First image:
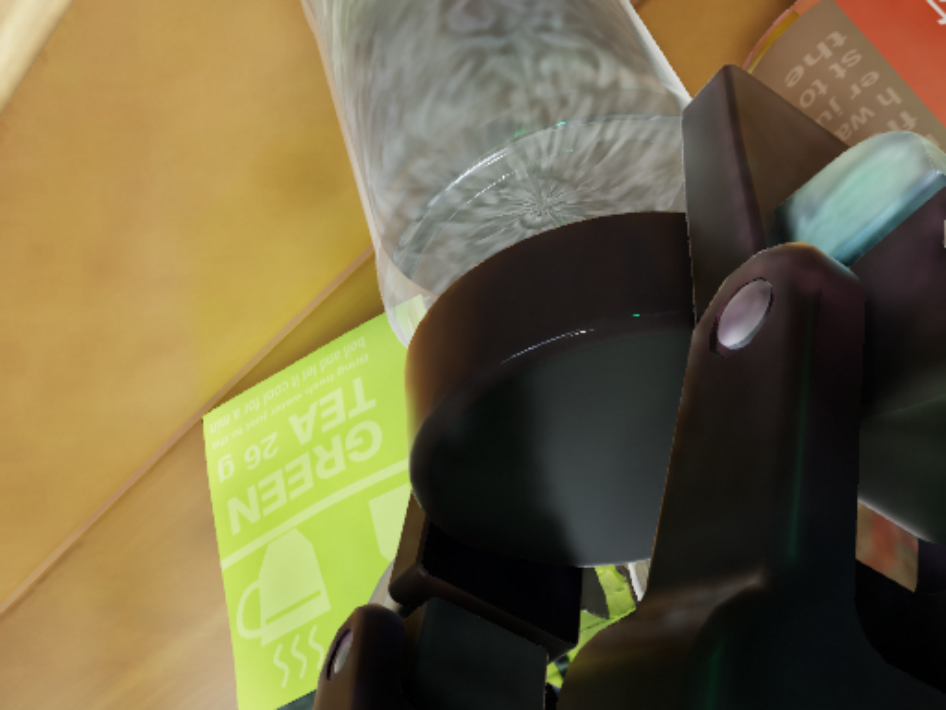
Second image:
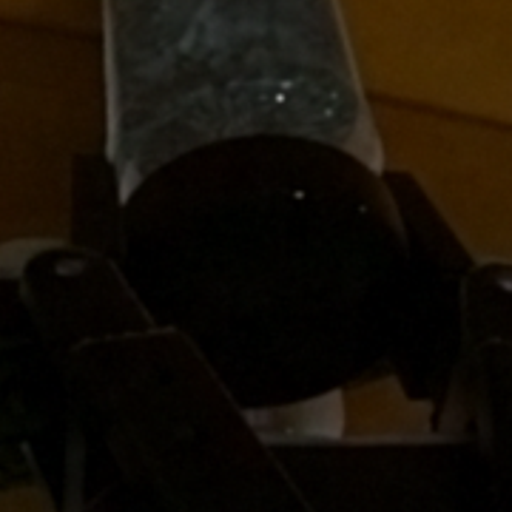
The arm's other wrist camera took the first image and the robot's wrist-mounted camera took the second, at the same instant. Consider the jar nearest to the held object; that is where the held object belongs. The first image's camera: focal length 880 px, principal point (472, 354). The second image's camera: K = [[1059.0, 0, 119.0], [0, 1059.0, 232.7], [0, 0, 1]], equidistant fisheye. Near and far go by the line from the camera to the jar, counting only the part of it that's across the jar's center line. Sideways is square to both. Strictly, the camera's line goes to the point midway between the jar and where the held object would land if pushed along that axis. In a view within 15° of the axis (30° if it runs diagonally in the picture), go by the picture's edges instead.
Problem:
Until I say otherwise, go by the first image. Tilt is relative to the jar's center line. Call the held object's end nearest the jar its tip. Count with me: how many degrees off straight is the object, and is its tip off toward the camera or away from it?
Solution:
8 degrees, away from the camera.
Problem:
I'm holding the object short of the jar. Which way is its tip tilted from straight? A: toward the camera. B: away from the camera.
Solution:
B
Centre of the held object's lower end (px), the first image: (610, 366)
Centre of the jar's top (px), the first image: (573, 275)
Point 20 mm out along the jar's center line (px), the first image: (636, 417)
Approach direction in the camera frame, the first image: [-0.26, -0.79, 0.56]
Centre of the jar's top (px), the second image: (247, 185)
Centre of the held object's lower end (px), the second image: (254, 252)
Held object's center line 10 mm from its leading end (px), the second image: (262, 299)
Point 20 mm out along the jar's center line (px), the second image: (262, 290)
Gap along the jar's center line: 13.2 mm
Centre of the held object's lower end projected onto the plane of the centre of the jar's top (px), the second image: (245, 185)
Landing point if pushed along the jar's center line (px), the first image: (570, 277)
